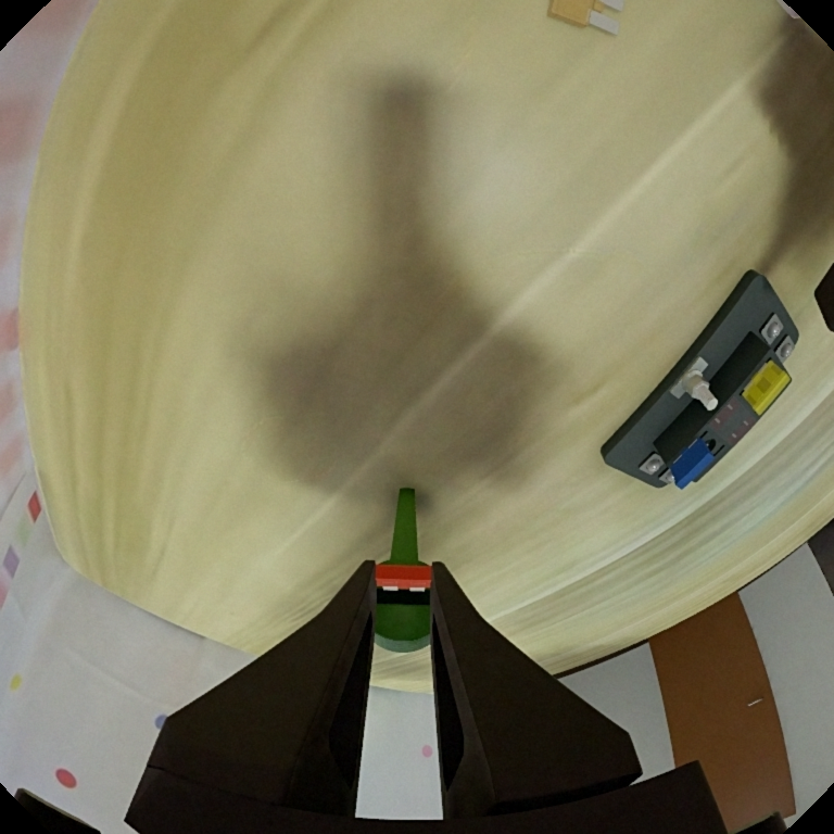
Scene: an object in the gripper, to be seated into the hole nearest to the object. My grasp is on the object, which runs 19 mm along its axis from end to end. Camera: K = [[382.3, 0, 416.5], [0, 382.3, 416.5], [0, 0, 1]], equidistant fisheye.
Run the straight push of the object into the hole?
No. Swing the object's back end 10° farther from the camera, pivoting on its leading end. Then push it straight in.

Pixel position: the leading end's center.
(403, 589)

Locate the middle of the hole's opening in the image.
(402, 596)

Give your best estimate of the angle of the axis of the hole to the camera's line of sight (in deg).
24°

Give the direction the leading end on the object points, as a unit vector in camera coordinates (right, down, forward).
[-0.02, 0.66, 0.75]

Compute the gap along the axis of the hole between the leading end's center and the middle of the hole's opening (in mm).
6 mm

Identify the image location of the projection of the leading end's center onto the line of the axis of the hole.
(402, 589)

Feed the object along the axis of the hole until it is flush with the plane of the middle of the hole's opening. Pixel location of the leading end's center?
(404, 597)
